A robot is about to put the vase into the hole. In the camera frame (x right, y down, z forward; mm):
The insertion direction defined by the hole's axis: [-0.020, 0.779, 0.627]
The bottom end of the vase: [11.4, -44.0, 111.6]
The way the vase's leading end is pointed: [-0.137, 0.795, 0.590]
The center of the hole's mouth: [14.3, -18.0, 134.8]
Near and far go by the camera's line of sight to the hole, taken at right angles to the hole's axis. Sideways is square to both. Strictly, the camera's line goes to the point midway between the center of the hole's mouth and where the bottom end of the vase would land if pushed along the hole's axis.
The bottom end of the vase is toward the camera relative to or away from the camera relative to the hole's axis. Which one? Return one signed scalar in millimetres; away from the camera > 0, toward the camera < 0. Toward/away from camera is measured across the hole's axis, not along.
-2.1
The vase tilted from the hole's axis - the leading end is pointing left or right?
Left
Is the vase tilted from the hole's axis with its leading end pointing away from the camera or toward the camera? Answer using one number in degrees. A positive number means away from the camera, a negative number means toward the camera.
-3
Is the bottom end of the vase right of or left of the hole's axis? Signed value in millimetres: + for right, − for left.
-3.3
